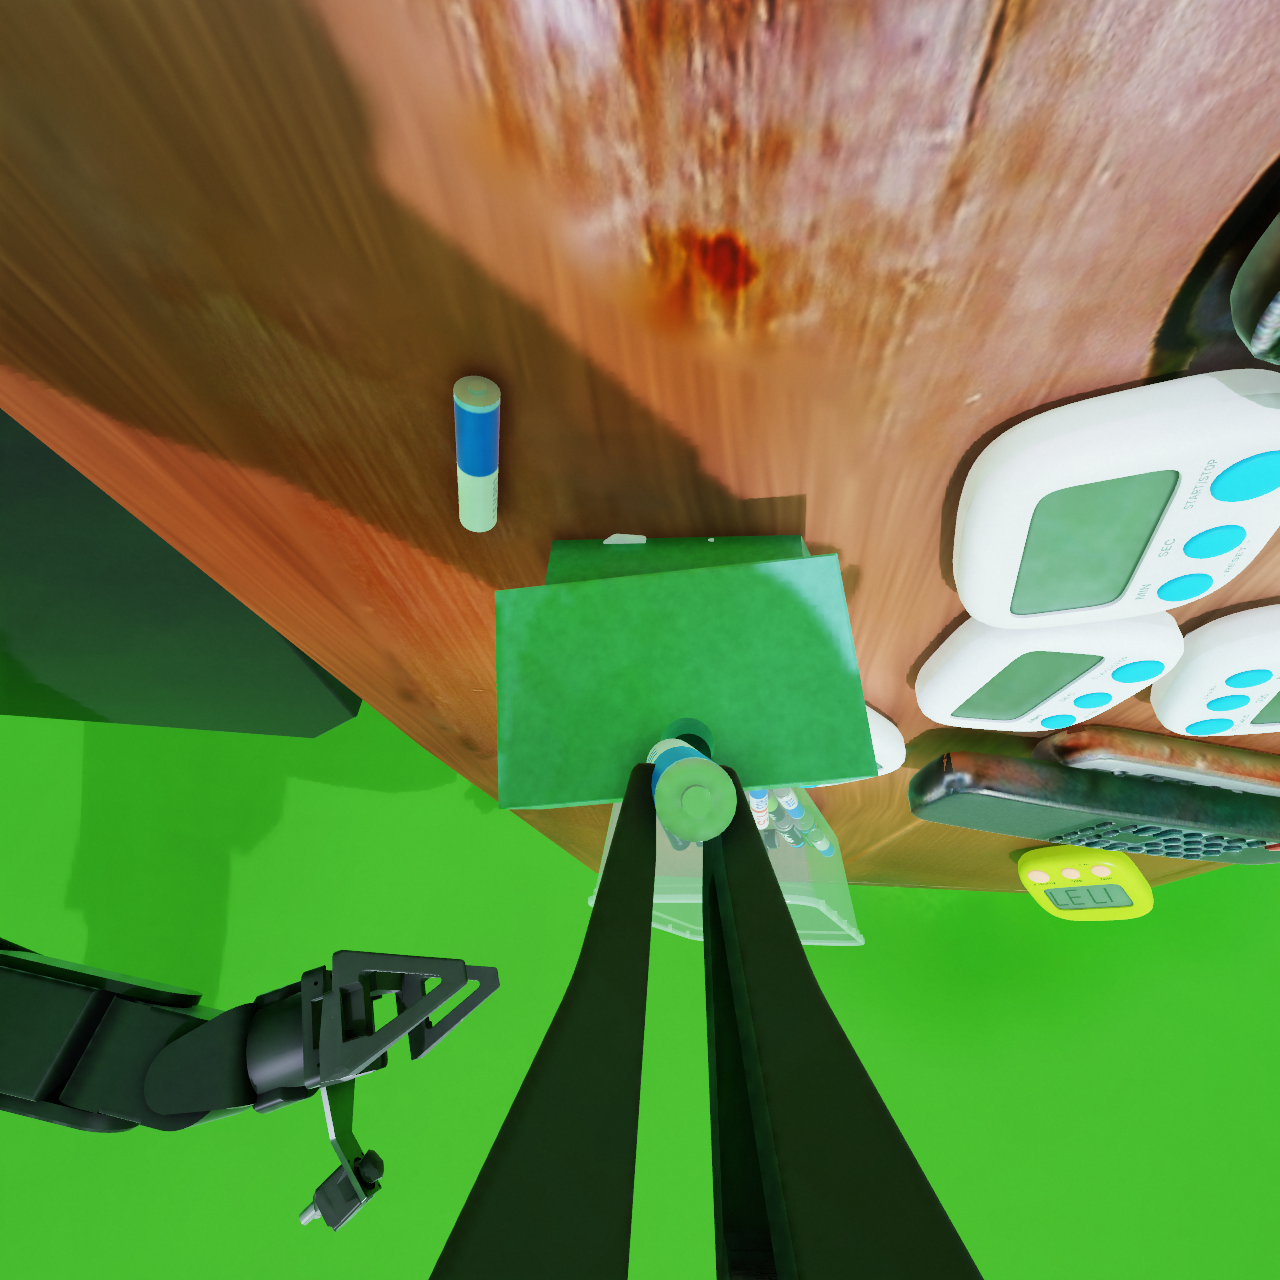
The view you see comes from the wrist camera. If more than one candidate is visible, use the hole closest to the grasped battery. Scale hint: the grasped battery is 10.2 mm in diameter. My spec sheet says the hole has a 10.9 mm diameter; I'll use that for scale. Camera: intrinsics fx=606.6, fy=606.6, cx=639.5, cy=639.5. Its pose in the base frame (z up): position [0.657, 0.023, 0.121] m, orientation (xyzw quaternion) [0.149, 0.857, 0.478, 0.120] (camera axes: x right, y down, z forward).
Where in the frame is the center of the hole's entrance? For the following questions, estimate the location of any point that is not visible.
(687, 744)

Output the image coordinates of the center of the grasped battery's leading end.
(672, 764)

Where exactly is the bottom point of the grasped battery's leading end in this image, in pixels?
(672, 791)

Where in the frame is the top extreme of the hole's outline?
(686, 717)

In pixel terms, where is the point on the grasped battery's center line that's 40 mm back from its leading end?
(692, 795)

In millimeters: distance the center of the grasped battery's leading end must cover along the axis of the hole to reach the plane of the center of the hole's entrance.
Hard to tell from nearly end-on: about 0 to 7 mm. A side view would help.

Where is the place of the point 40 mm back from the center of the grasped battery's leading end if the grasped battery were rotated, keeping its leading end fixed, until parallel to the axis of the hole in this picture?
(661, 743)

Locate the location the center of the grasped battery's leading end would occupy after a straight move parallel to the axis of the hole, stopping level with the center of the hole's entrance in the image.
(672, 765)

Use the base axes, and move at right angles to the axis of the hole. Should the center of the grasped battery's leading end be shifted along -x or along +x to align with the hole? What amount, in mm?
-x, 3 mm

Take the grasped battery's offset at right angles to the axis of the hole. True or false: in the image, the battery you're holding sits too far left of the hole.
True

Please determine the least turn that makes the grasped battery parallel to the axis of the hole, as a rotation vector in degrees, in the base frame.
[9, -1, 6]

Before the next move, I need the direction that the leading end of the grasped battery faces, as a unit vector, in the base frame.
[0.37, 0.83, -0.42]

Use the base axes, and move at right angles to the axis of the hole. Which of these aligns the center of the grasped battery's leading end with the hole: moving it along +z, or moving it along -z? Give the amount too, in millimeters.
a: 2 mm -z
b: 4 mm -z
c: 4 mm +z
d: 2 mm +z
b

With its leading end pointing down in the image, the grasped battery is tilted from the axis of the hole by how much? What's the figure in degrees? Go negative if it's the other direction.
-9.6

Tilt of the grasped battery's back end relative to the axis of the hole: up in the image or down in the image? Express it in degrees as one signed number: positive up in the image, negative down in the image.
-9.6

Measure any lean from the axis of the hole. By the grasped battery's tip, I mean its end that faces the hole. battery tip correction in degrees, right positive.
5.8

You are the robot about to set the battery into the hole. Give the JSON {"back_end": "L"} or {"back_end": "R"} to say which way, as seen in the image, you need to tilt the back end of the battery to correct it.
{"back_end": "L"}

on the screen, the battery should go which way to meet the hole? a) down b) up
b

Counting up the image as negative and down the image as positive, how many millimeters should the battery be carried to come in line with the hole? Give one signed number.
-4 mm
